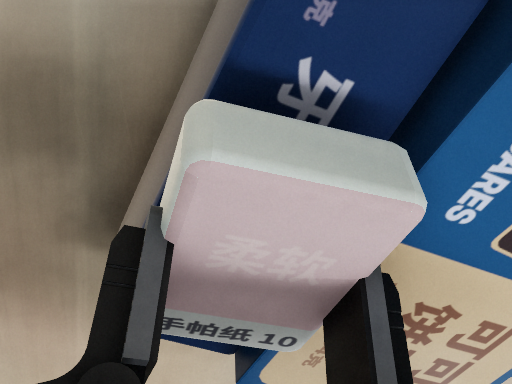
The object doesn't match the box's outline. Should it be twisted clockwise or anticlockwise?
clockwise

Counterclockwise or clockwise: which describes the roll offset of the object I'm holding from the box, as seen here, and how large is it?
Counterclockwise, 5°.

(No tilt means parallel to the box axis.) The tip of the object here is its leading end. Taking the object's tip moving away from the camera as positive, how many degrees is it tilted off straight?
-8°

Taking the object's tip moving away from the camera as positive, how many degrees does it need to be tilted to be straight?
8°
